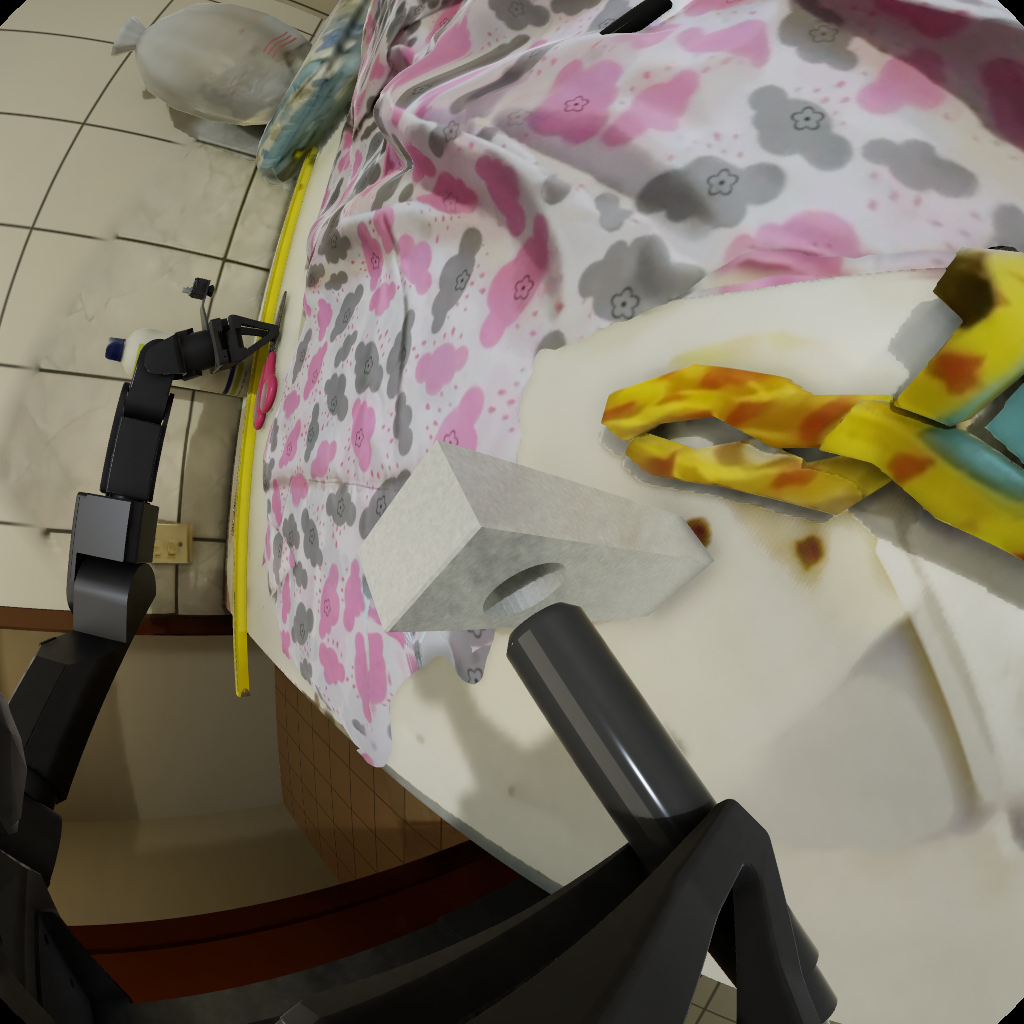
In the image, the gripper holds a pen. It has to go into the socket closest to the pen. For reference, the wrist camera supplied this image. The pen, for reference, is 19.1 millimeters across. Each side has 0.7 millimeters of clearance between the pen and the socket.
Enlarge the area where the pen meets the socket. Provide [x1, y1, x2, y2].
[280, 440, 790, 950]
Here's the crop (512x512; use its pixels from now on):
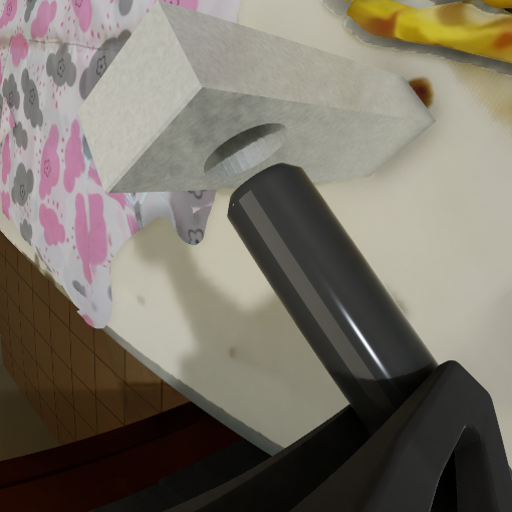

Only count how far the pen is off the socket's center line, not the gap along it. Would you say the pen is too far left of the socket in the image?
Yes

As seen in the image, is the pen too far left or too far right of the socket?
Too far left
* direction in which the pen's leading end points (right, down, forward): [-0.52, -0.74, 0.43]
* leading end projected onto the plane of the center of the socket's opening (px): [242, 153]

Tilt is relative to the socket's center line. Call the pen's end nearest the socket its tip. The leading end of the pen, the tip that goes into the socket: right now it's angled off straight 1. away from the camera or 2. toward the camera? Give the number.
2
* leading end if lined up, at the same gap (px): [261, 180]
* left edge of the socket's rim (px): [205, 173]

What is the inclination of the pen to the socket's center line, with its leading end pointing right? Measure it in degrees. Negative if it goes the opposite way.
-5

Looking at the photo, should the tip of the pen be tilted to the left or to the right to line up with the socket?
To the right.
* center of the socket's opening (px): [246, 151]
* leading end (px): [258, 182]
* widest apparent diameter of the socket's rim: 93 px
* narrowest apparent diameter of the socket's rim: 36 px
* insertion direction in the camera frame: [-0.42, -0.74, 0.53]
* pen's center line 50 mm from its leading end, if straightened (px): [372, 391]
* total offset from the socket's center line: 1 mm
